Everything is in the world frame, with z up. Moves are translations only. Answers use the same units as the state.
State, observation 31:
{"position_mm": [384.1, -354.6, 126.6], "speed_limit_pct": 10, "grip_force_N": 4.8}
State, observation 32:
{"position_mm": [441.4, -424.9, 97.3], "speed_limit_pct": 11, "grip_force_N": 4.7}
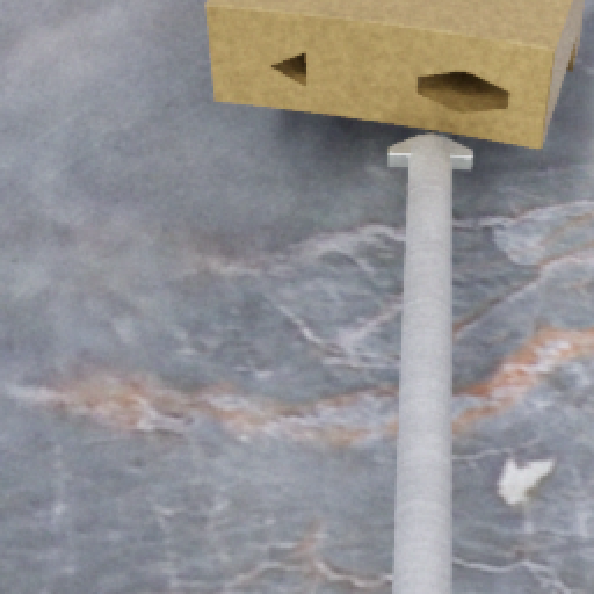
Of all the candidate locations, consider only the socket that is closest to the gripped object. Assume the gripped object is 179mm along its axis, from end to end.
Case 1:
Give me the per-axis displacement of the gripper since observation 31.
[57.3, -70.3, -29.3]

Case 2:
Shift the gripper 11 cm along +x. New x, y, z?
[551.4, -424.9, 97.3]
